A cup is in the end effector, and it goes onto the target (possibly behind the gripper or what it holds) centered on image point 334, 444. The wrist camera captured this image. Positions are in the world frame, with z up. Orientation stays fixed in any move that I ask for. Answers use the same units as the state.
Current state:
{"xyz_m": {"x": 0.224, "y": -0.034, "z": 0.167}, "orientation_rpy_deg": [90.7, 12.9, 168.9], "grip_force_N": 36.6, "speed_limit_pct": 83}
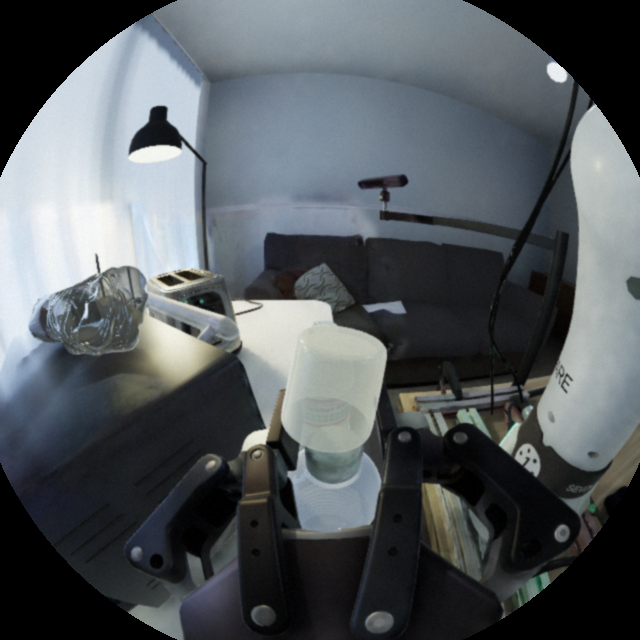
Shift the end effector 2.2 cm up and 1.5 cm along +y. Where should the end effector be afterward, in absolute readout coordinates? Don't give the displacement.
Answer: {"x": 0.224, "y": -0.019, "z": 0.189}

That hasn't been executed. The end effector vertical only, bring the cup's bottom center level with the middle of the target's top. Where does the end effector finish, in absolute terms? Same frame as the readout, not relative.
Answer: {"x": 0.224, "y": -0.034, "z": 0.154}
